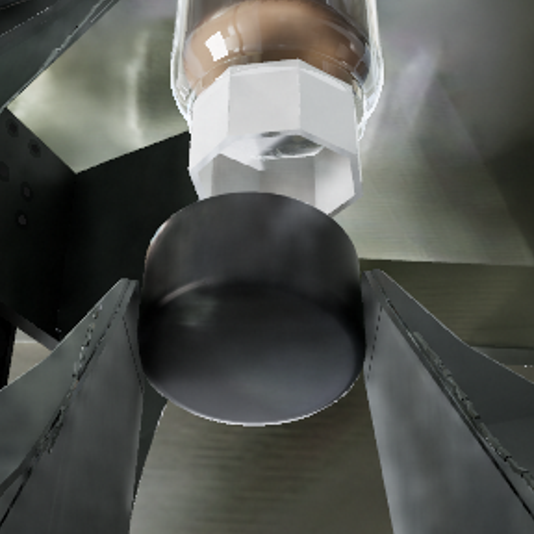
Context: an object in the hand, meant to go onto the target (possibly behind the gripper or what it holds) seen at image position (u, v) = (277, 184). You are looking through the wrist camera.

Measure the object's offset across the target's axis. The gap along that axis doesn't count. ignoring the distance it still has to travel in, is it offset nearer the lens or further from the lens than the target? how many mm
further from the lens, 6.7 mm

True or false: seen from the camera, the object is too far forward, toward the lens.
False

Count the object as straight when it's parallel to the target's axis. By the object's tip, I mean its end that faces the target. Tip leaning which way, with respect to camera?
Away from the camera.

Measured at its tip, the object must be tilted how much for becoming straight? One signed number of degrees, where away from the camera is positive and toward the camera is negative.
-14°

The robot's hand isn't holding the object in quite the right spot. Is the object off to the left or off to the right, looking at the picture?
It's off to the left.

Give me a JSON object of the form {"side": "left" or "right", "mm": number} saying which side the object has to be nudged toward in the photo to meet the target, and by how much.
{"side": "right", "mm": 4.4}

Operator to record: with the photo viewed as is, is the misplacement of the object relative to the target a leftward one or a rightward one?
Leftward
